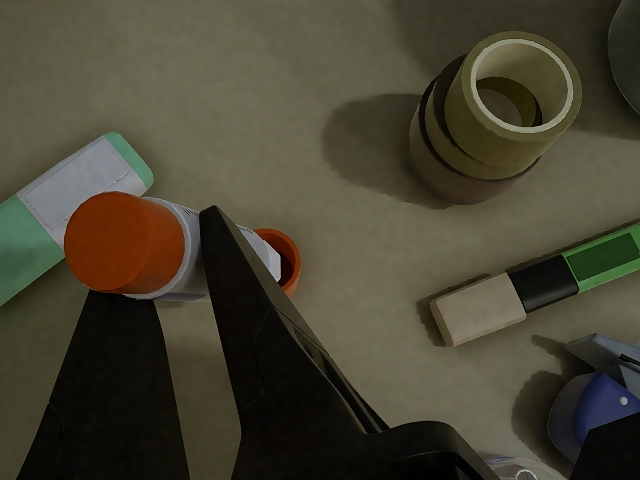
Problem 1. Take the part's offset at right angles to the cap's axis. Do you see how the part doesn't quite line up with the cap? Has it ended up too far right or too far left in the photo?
It's ended up too far left.

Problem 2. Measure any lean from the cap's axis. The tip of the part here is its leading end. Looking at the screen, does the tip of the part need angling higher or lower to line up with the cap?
Lower

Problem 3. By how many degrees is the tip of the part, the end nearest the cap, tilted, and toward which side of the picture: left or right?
18° to the right

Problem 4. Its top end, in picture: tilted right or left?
left

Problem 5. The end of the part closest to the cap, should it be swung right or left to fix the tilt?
It should be swung left.

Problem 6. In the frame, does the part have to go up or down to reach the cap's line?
It has to go up in the frame.

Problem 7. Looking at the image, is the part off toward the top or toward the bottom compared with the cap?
It's off toward the bottom of the image.
